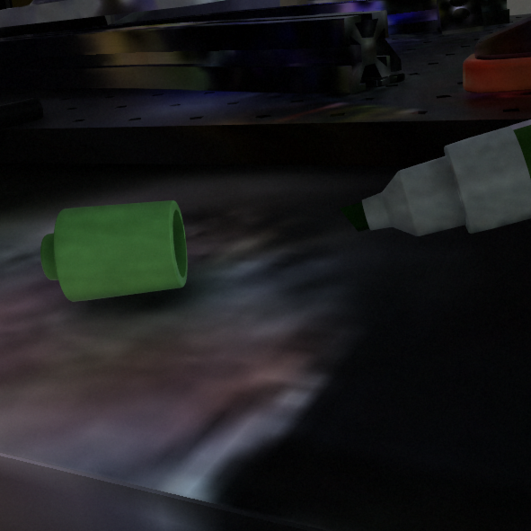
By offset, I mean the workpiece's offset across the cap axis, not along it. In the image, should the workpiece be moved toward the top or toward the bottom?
Bottom

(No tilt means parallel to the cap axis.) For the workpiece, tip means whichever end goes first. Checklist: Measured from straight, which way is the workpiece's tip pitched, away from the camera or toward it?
The tip is pitched 8° away from the camera.

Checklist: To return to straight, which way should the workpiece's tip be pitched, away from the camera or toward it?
The tip should be pitched 8° toward the camera.

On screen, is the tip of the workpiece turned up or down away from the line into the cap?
down

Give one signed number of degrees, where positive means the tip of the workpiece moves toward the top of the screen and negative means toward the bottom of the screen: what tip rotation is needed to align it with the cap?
10

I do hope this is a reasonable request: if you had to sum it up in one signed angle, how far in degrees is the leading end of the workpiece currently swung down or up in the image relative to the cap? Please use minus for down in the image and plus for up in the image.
-10°
